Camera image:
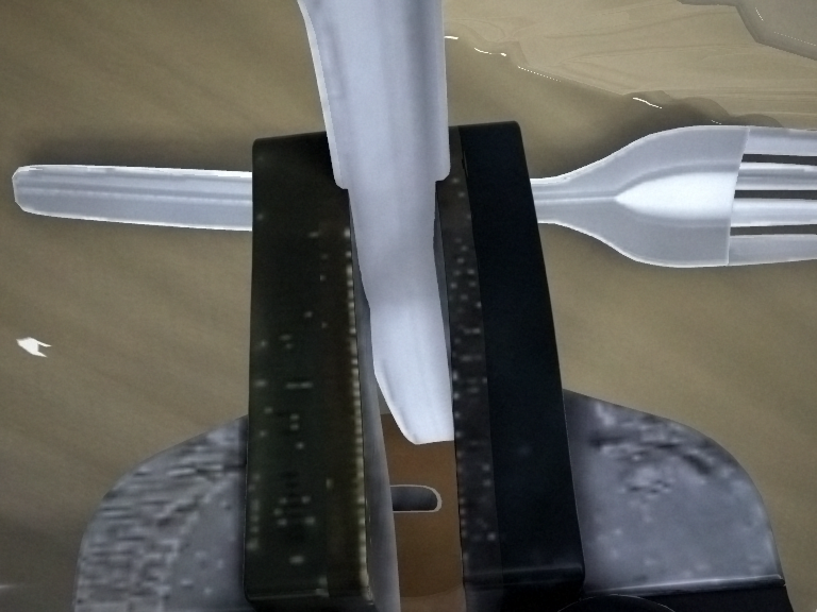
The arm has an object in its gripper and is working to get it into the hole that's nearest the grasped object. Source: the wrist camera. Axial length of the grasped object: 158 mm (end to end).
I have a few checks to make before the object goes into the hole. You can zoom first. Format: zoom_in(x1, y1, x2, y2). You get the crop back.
zoom_in(230, 220, 590, 580)
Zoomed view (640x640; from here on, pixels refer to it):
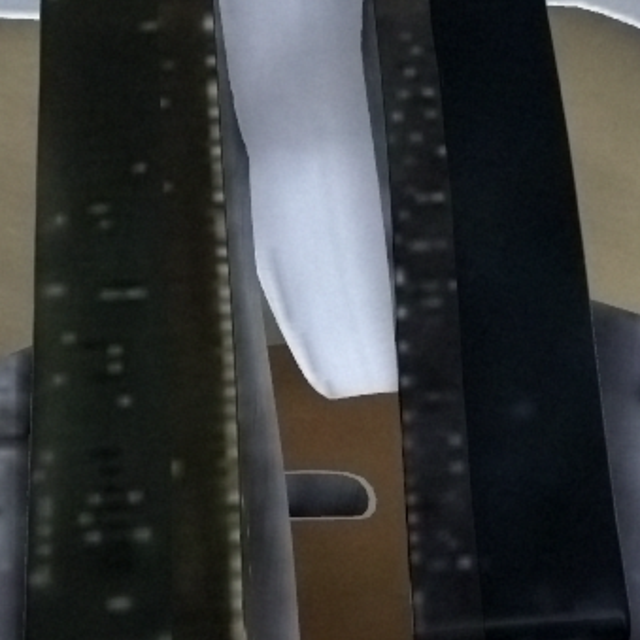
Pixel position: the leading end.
(368, 386)
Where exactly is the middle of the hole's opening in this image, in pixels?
(305, 494)
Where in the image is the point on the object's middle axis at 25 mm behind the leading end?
(340, 277)
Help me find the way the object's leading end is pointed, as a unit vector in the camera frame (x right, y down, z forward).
[0.10, 0.43, 0.90]
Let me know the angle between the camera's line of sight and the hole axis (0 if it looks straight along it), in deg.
32
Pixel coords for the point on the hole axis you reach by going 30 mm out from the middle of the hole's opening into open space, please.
(346, 292)
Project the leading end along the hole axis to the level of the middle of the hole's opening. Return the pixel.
(338, 510)
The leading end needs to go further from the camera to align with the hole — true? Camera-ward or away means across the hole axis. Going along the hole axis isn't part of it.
Yes
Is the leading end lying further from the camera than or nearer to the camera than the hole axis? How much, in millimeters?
0.8 mm nearer
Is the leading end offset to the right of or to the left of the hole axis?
Right
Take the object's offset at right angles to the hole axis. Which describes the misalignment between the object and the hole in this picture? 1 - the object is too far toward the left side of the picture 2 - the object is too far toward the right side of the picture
2
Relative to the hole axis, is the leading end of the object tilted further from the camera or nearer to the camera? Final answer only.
Further
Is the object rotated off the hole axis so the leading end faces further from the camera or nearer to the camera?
Further
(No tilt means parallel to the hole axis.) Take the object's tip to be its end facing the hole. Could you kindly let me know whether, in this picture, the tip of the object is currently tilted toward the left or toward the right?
The tip is tilted toward the right.
